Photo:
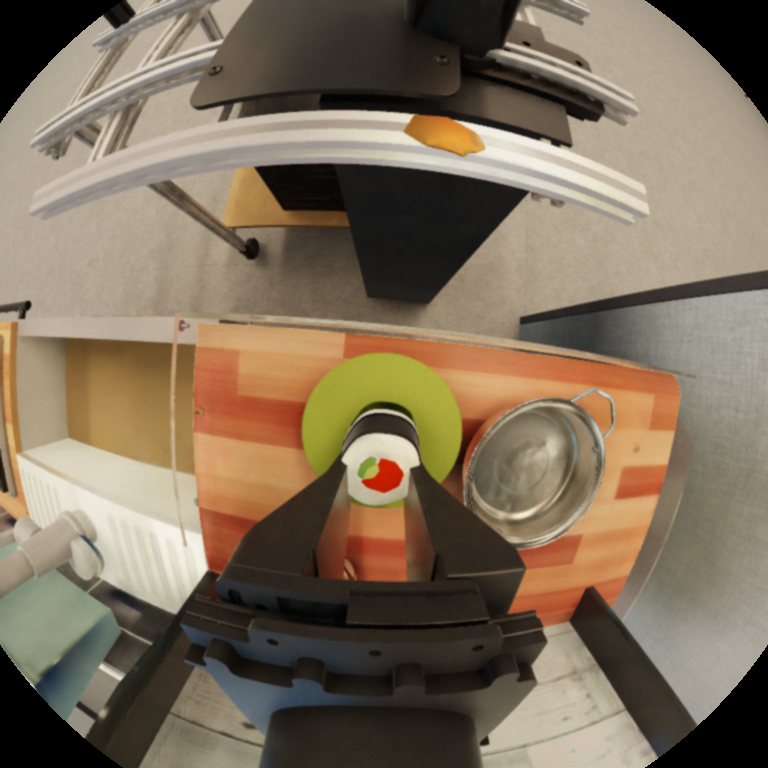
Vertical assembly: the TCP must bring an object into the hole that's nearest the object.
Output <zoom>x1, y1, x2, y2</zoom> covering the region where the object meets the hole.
<zoom>290, 370, 430, 510</zoom>
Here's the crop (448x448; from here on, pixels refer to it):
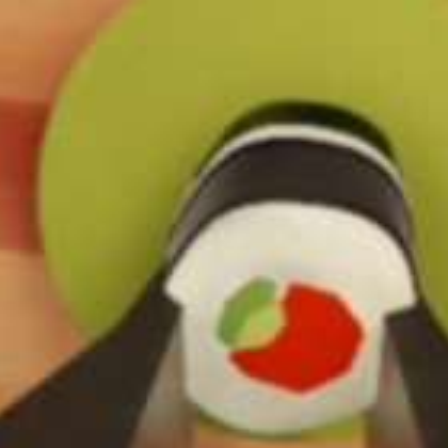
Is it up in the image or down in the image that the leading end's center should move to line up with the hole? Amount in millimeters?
0 mm
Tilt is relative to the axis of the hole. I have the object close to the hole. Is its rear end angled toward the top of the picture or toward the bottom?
Bottom
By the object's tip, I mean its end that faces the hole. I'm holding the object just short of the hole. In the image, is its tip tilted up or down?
Up
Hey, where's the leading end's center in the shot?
x=291, y=227
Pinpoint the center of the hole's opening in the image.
x=294, y=209
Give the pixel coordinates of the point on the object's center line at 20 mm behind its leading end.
x=286, y=292
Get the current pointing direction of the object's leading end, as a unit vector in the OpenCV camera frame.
[0.02, -0.26, 0.97]
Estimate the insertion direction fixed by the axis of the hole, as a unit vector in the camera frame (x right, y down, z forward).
[-0.01, -0.08, 1.00]
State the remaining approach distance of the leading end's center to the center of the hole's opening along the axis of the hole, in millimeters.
Hard to tell when looking along the axis: probably 7 to 24 mm. A side view would help.
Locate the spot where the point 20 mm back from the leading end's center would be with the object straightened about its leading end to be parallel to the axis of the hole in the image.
x=291, y=267
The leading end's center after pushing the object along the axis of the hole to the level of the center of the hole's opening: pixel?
x=291, y=207
